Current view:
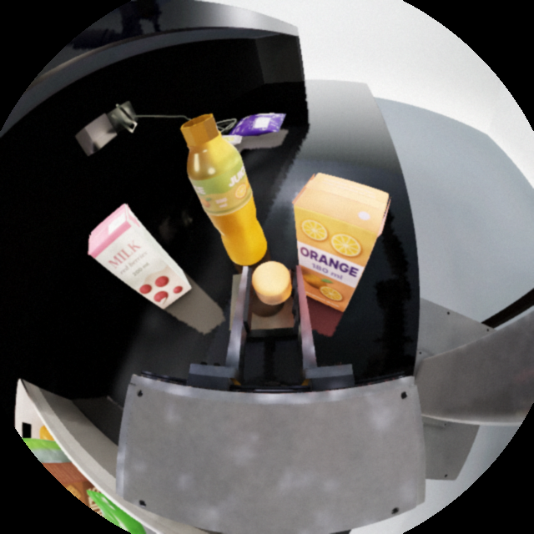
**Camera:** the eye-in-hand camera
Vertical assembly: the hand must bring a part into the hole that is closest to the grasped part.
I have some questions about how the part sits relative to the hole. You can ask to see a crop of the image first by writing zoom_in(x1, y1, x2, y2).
zoom_in(230, 240, 350, 360)
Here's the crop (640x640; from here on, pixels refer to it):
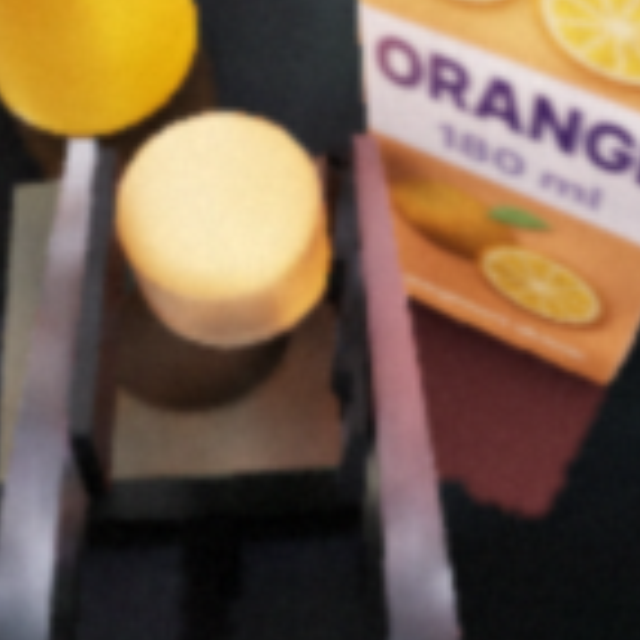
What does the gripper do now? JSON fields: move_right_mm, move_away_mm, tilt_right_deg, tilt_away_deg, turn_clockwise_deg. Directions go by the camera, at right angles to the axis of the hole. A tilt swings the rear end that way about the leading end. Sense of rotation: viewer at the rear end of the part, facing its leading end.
{"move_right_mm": -9.8, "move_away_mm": -1.9, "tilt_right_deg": 0, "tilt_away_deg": 3, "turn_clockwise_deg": 0}
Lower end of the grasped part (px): (233, 252)
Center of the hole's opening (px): (192, 315)
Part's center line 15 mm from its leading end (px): (219, 212)
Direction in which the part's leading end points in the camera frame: [0.16, 0.47, 0.87]
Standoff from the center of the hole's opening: 0.012 m
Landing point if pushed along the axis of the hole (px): (243, 284)
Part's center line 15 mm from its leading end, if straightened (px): (218, 207)
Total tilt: 3.1 degrees
